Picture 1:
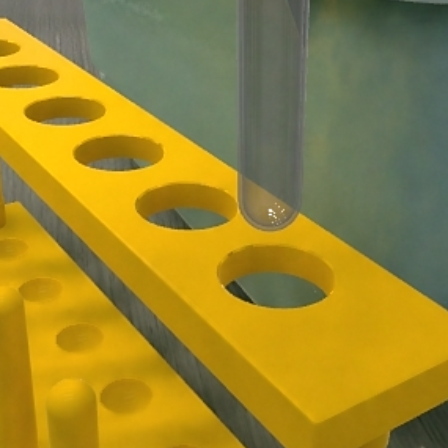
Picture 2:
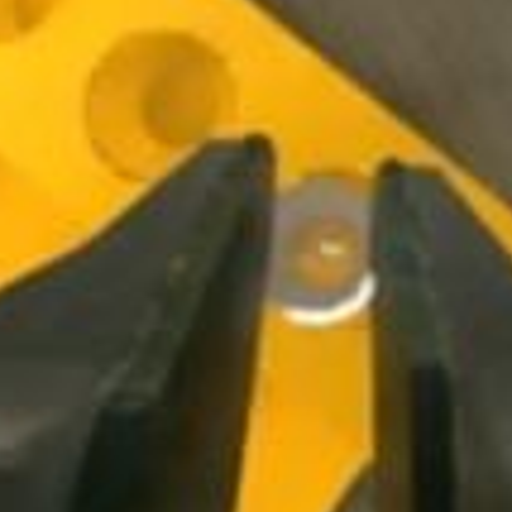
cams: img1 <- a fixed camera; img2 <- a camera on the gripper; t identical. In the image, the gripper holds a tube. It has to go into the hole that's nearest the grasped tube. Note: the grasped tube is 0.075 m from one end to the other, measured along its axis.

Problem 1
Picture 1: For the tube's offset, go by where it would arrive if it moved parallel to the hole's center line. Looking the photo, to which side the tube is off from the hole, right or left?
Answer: Left
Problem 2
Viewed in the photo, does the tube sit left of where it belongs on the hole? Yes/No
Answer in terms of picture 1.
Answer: Yes
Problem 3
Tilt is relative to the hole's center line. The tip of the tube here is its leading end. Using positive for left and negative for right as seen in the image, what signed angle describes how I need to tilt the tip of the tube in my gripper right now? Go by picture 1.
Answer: 3°
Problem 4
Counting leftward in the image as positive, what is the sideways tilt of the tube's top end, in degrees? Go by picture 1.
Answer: 3°
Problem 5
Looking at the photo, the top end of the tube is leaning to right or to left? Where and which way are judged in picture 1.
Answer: left
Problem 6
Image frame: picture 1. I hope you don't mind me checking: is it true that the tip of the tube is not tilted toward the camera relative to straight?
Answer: No
